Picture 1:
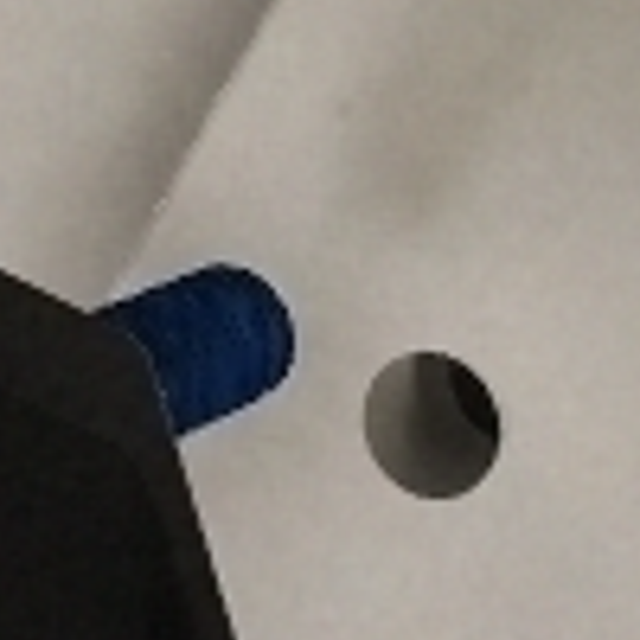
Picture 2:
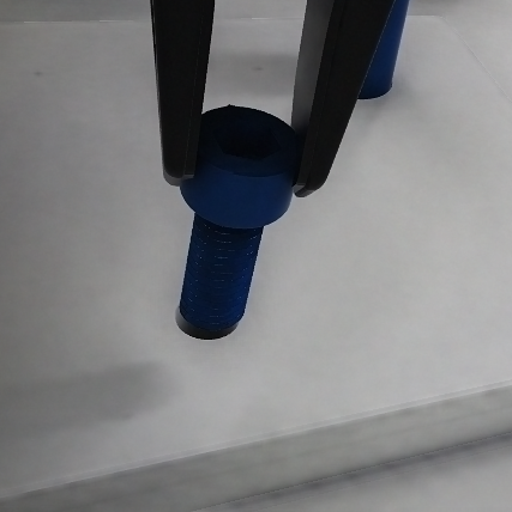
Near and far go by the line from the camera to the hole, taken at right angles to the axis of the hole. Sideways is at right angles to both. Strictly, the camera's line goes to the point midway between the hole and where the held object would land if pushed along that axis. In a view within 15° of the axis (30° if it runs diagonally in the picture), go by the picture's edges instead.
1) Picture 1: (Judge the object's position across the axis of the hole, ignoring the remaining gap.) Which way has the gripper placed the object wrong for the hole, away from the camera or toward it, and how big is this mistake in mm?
Away from the camera, 2 mm.
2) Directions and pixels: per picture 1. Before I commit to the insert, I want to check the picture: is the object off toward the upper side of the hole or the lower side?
It's off toward the upper side in the picture.
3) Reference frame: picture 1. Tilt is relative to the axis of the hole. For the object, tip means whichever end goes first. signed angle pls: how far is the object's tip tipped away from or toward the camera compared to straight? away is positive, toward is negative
-4°
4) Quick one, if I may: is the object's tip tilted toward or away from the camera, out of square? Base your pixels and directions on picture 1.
Toward
